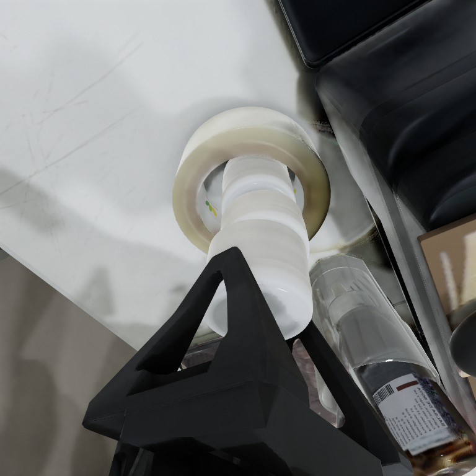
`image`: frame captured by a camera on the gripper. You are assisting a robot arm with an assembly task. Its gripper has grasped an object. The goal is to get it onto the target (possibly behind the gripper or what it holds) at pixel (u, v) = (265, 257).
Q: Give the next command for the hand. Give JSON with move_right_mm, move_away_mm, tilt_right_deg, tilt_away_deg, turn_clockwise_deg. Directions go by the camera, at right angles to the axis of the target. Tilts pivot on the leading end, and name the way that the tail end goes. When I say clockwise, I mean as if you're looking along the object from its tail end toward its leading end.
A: {"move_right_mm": 4.4, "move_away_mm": 6.9, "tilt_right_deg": 4, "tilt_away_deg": -6, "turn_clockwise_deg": 0}
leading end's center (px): (257, 256)
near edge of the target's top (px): (262, 222)
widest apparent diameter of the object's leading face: 98 px
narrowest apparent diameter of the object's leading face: 67 px
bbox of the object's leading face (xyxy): [208, 219, 306, 286]
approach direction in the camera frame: [0.00, -0.60, 0.80]
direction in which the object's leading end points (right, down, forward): [0.06, -0.69, 0.72]
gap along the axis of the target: 6.2 mm
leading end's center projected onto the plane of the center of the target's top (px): (256, 249)
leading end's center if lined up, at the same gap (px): (265, 264)
